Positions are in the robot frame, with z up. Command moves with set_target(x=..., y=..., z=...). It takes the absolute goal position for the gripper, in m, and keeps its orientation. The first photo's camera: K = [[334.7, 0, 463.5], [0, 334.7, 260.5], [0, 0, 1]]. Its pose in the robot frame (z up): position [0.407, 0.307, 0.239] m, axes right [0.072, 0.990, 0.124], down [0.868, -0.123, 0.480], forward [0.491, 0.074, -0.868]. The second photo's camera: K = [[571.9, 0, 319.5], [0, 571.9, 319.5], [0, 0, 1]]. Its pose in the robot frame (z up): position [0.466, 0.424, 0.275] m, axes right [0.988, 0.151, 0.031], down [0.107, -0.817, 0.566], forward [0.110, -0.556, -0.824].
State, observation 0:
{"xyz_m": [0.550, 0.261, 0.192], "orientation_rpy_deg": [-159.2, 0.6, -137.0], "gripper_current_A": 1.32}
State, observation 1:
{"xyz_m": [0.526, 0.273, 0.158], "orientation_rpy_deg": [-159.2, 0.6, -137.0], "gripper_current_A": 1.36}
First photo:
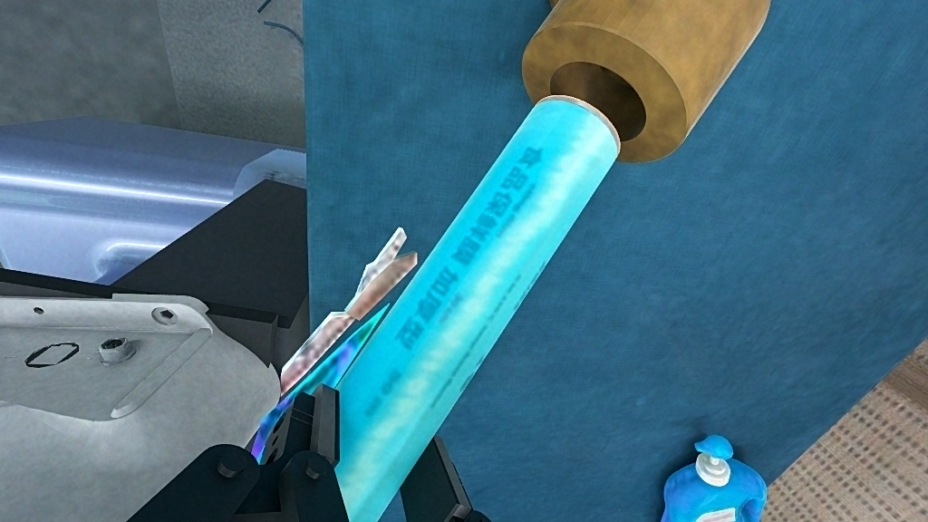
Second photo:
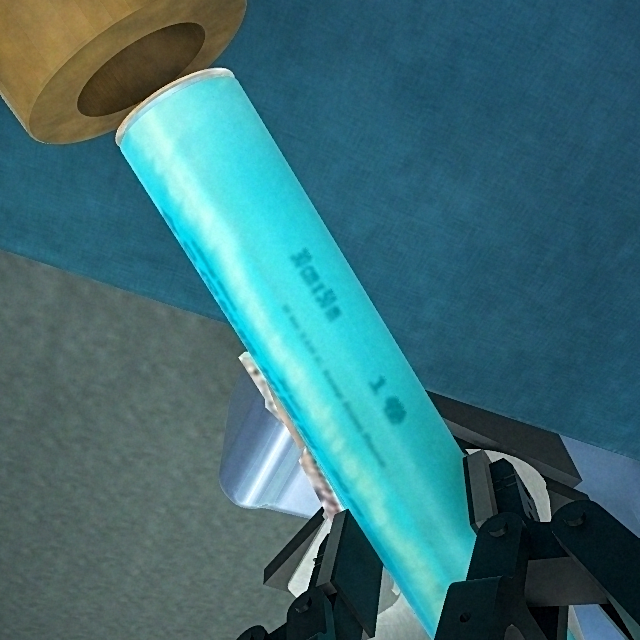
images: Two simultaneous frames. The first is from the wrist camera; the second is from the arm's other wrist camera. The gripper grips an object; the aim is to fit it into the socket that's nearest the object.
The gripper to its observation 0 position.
set_target(x=0.550, y=0.261, z=0.192)
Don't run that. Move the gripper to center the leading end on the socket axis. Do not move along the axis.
set_target(x=0.525, y=0.273, z=0.161)
